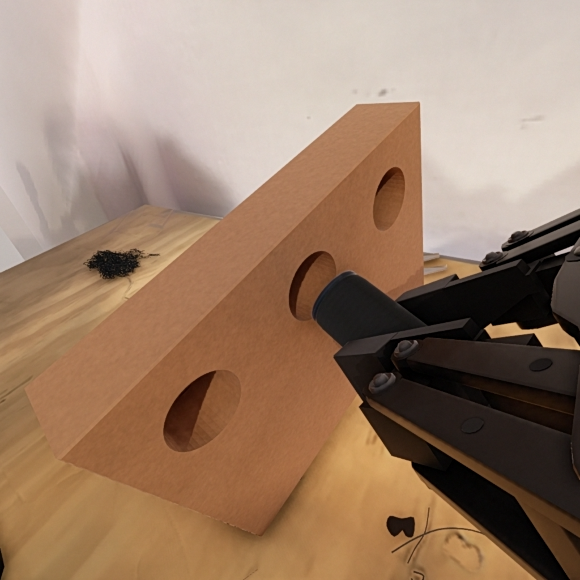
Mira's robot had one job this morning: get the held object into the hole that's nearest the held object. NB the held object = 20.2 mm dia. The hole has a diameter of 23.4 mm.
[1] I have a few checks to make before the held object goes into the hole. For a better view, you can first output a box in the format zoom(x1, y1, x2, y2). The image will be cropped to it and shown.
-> zoom(250, 210, 390, 350)
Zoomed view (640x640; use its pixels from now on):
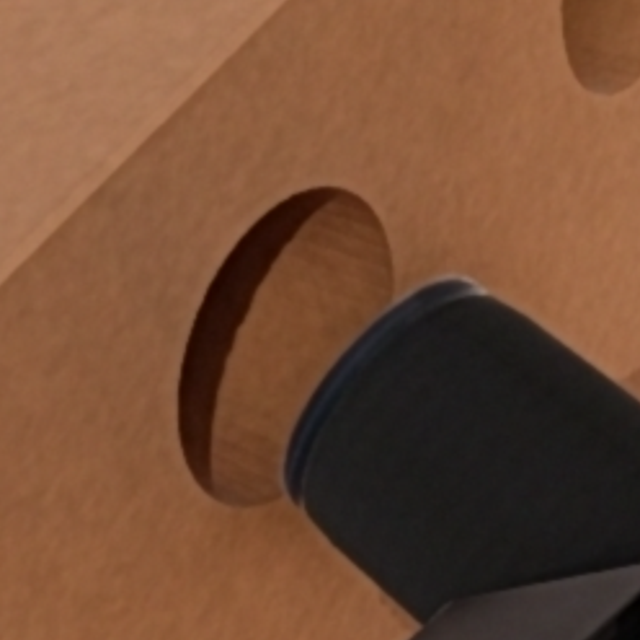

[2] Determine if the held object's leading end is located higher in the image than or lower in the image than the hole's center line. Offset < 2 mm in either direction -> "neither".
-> neither

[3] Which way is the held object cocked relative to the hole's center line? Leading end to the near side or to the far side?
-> Near side

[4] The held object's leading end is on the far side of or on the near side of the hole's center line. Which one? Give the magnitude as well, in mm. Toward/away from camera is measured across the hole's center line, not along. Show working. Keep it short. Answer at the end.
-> Leading end at (380, 390), hole at (293, 350)
Gap along the axis ≈ 5.8 mm
Pushed straight in, it lands at (314, 364)
Its miss has a component of 24.8 px to the far side
Scale that way ≈ 7.87 px/mm
Offset = 24.8 / 7.87 = 3.2 mm
So: Far side, 3.2 mm

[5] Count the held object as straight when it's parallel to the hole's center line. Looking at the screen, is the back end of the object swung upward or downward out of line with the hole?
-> downward

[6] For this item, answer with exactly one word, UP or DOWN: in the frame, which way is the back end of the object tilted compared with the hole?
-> DOWN

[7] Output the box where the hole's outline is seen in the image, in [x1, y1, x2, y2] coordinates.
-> [178, 187, 393, 507]

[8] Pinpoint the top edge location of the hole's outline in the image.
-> (356, 193)

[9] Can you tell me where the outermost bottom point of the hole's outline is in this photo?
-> (230, 506)

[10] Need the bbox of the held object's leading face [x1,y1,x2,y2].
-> [278, 273, 476, 501]

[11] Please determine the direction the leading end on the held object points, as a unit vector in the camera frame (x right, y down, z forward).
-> [-0.67, -0.59, 0.45]

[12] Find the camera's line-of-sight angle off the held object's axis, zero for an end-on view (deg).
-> 70°
